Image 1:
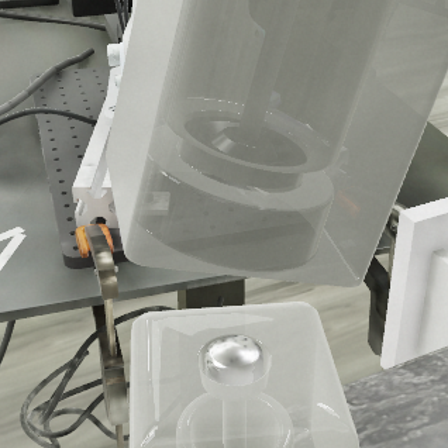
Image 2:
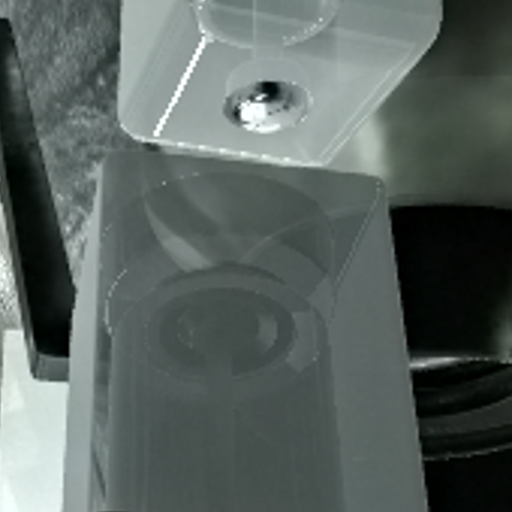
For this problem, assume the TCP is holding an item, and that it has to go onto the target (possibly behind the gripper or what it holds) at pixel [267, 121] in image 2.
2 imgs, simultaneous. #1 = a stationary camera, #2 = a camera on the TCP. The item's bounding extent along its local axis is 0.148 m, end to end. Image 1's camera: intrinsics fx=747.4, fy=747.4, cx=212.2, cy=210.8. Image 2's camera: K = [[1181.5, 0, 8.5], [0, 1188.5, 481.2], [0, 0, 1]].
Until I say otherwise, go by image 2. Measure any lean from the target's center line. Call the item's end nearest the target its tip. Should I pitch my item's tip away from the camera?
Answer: No.

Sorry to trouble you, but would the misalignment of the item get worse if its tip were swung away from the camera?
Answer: Yes

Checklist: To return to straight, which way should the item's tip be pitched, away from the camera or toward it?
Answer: The tip should be pitched 16° toward the camera.

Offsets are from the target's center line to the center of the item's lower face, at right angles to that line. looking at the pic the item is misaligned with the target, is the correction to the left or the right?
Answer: to the right

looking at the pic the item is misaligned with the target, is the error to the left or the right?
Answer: to the left

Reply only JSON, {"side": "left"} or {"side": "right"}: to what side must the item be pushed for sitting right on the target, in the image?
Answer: {"side": "right"}

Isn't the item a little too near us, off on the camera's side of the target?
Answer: Yes

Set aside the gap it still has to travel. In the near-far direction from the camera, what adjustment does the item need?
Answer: Move it farther from the camera.

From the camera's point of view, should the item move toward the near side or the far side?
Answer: Toward the far side.

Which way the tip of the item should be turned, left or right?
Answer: It should be turned to the right.
